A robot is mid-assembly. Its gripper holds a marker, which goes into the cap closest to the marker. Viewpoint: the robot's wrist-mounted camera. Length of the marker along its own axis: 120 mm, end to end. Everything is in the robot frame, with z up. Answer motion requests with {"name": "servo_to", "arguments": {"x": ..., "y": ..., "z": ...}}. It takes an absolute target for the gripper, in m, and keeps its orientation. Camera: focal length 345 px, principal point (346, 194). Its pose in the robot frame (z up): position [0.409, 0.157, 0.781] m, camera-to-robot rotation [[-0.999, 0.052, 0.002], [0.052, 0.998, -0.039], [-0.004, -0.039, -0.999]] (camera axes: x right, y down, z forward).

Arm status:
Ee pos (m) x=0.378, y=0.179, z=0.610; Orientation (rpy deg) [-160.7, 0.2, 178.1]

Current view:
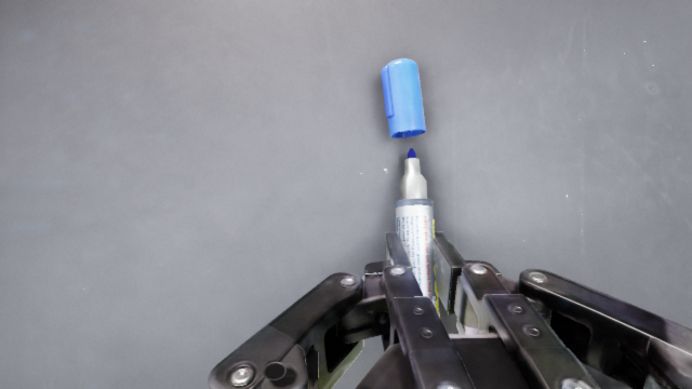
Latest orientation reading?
[-160.7, 0.2, 178.1]
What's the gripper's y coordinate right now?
0.179
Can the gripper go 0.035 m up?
{"name": "servo_to", "arguments": {"x": 0.378, "y": 0.179, "z": 0.645}}
